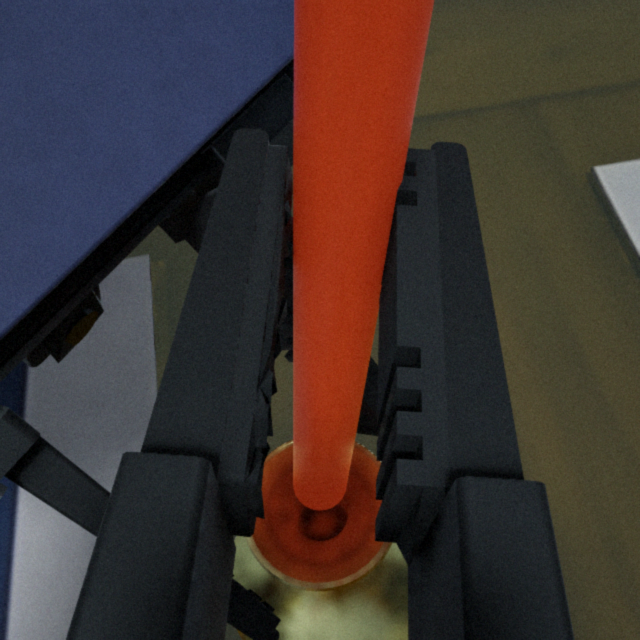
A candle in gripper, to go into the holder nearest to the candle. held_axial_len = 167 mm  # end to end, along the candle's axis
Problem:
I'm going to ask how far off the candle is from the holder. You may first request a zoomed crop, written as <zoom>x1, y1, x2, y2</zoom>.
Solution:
<zoom>180, 340, 480, 640</zoom>
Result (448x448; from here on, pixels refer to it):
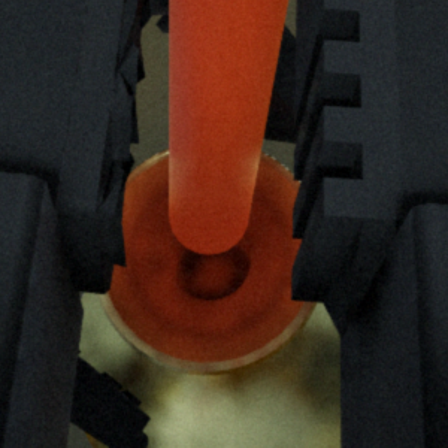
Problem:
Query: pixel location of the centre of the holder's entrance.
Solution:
(208, 248)
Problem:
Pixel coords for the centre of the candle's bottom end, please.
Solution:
(208, 217)
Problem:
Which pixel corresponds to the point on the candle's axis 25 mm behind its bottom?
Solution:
(214, 149)
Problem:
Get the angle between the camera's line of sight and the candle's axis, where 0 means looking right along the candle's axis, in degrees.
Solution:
19
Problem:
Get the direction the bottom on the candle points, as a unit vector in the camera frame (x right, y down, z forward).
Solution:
[-0.03, 0.55, 0.83]
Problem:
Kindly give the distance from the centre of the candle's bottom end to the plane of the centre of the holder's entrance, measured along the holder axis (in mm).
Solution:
4.8
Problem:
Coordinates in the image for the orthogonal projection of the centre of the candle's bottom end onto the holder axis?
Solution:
(206, 239)
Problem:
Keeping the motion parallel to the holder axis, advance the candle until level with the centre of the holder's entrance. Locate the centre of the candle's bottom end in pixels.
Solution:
(210, 227)
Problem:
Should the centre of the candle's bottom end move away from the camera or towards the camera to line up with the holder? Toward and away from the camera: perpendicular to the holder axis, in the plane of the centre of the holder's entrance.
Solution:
Towards
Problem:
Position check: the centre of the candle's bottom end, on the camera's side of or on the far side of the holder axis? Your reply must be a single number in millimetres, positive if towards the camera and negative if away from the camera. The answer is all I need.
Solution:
-3.0
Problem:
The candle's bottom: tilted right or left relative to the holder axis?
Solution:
Left
